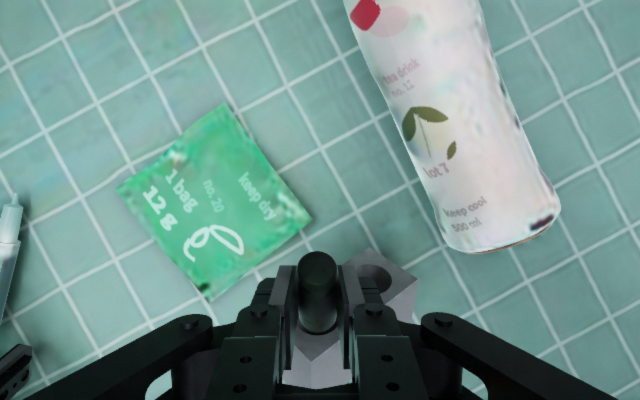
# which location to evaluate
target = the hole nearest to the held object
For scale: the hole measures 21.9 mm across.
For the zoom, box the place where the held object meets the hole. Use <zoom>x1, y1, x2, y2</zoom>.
<zoom>200, 180, 420, 400</zoom>
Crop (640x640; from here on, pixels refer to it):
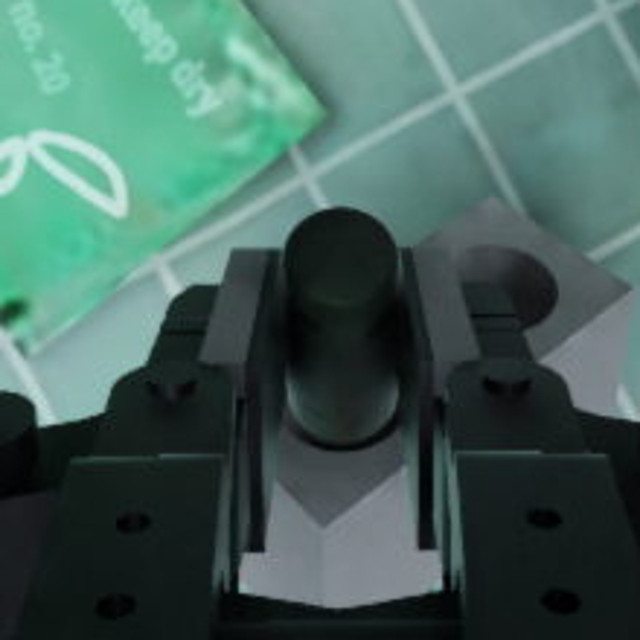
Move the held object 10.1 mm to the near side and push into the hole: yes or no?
No. That move goes the wrong way. Swing the held object's back end 19 degrees to the far side, pivoting on its leading end. Move the held object 10.1 mm to the far side. Then guide it straight in.
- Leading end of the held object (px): (342, 389)
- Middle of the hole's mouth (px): (342, 395)
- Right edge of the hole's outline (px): (410, 394)
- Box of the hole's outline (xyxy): [273, 343, 410, 452]
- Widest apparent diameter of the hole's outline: 137 px
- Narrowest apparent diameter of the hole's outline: 108 px
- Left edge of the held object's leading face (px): (287, 390)
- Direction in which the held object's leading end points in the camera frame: [0.00, 0.61, 0.79]
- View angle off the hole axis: 40 degrees
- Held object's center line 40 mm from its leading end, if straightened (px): (340, 178)
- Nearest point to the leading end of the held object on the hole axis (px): (341, 337)
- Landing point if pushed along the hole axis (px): (343, 447)
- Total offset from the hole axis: 10.1 mm
